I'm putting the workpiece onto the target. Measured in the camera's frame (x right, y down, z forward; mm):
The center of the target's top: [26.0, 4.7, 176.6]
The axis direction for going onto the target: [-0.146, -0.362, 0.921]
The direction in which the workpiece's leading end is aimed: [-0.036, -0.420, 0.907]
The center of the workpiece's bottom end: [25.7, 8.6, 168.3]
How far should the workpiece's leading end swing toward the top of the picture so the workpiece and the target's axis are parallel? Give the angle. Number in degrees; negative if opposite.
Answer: -3
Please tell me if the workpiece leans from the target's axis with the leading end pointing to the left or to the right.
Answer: right
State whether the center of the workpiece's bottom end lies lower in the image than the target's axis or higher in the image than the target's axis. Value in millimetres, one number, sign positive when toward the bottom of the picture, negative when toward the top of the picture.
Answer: 1
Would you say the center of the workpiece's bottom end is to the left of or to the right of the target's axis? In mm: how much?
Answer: 2 mm left
